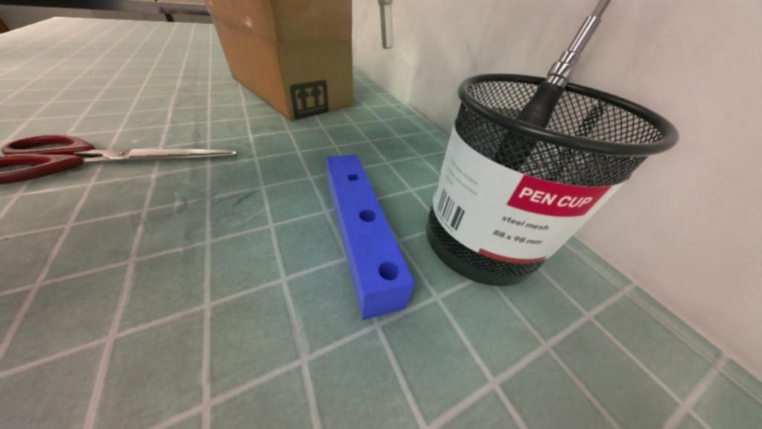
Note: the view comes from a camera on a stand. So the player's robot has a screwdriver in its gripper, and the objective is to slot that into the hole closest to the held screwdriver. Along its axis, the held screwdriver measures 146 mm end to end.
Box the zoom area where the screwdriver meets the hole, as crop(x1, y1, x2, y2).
crop(220, 0, 570, 350)
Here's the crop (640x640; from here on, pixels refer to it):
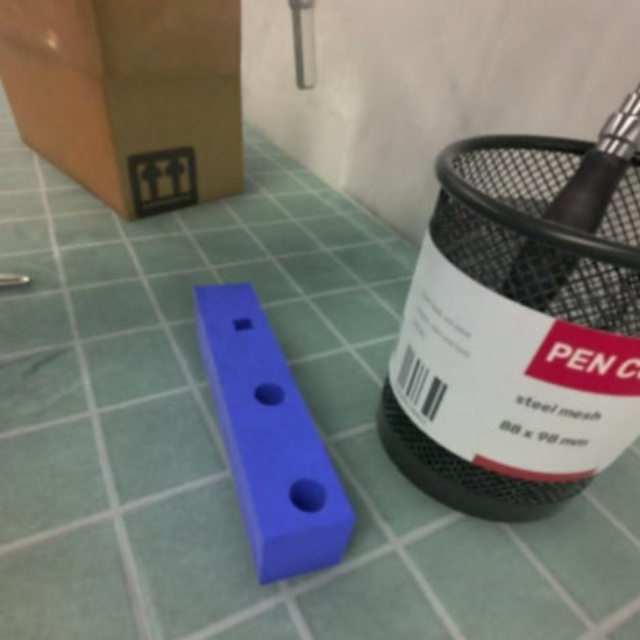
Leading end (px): (306, 88)
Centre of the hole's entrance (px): (269, 394)
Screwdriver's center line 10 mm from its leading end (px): (303, 26)
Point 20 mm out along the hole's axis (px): (273, 346)
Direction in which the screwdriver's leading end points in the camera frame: [0.07, 0.79, 0.61]
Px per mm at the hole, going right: 3.0
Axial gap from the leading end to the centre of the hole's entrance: 84.9 mm
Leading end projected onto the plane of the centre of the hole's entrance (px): (279, 387)
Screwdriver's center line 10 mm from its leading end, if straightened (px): (312, 26)
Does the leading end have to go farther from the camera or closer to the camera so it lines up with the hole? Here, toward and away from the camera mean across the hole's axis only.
Closer
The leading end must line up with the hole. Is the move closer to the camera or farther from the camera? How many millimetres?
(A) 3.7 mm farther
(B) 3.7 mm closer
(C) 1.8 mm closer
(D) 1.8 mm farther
B
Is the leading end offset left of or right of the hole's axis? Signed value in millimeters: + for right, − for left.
+3.1
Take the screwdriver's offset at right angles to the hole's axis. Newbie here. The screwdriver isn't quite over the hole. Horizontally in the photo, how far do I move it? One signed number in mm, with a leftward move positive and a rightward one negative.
+3.1 mm
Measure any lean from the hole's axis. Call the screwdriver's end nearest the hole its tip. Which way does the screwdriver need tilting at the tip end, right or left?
Left
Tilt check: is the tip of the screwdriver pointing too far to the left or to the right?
right
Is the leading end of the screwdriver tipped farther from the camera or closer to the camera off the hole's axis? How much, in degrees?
Closer, 6°
